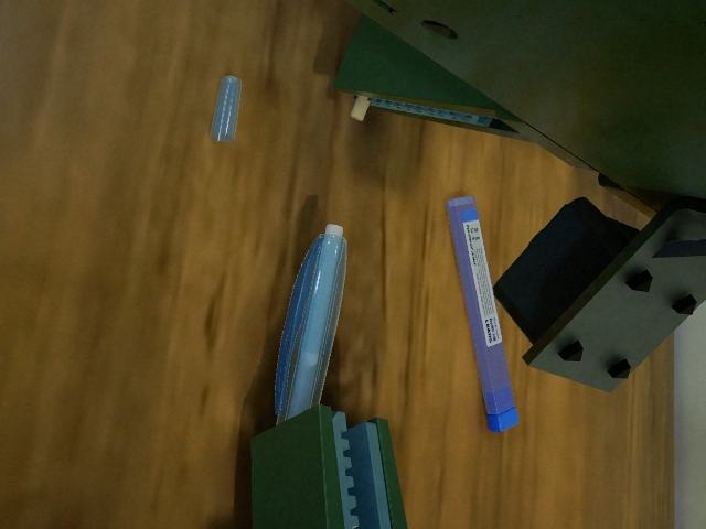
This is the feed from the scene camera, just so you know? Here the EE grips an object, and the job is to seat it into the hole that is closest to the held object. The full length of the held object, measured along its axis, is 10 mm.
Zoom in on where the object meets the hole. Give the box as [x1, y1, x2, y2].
[260, 50, 460, 250]
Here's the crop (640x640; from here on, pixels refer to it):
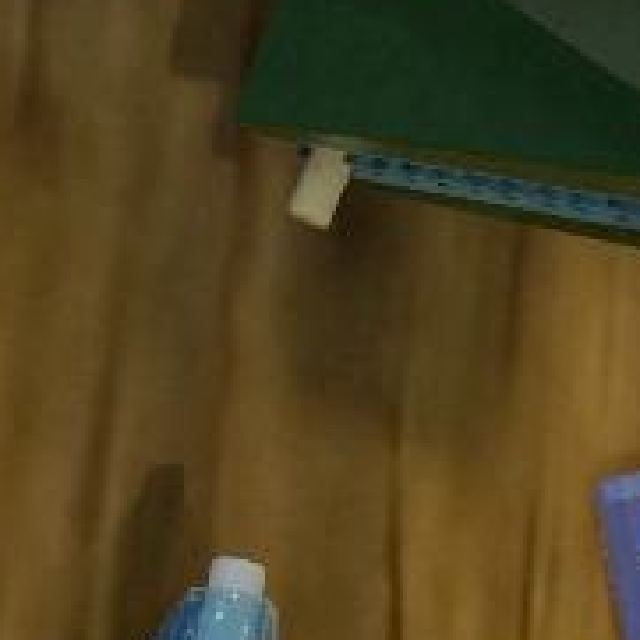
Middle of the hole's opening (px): (239, 565)
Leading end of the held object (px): (307, 219)
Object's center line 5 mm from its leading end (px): (330, 162)
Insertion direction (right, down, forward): [-0.18, 0.96, -0.20]
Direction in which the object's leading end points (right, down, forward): [-0.38, 0.93, 0.03]

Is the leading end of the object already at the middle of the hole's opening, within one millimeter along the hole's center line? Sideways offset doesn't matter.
No
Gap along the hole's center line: 29.7 mm
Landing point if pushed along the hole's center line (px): (239, 569)
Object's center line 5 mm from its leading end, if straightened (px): (318, 162)

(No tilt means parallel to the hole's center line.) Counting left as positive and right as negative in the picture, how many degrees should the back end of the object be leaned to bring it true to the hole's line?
11°

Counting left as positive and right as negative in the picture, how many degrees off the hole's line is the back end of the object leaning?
-11°

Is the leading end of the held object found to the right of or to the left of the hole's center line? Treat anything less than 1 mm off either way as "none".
none

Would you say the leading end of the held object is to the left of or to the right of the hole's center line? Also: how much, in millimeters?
Right, 0.1 mm

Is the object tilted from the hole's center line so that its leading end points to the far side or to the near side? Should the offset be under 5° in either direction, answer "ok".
Far side
